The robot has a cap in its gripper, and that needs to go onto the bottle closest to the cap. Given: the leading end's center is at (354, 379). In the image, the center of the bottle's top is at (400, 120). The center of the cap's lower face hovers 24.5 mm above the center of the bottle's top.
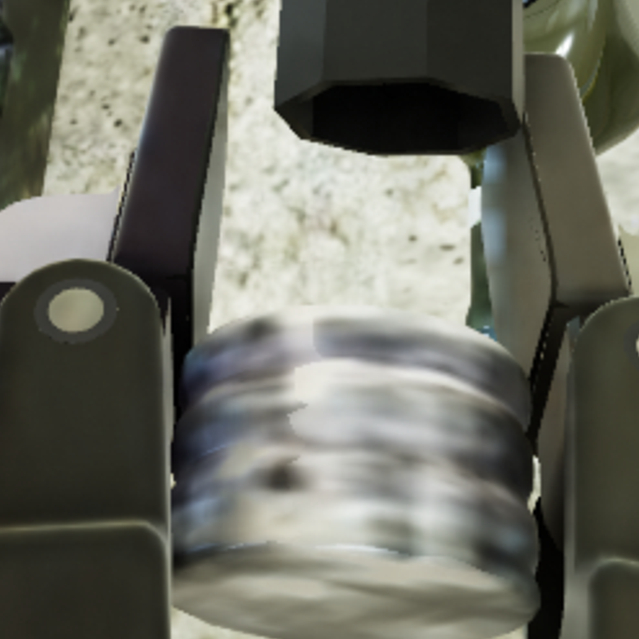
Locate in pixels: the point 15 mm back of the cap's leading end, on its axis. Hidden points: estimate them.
(346, 563)

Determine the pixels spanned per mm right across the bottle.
10.5

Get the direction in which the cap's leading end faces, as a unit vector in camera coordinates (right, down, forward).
[0.06, -0.79, 0.62]

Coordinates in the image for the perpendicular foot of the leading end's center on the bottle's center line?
(392, 385)

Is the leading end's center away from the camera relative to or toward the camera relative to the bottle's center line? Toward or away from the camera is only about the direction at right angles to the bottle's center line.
Toward

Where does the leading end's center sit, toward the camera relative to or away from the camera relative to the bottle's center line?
Toward

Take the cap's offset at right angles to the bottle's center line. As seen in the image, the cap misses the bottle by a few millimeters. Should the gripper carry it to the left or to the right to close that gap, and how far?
To the right, 3.3 mm

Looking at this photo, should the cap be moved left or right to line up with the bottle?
It should be moved right.

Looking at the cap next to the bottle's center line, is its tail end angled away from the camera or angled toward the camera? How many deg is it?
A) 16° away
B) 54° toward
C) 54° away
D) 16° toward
D
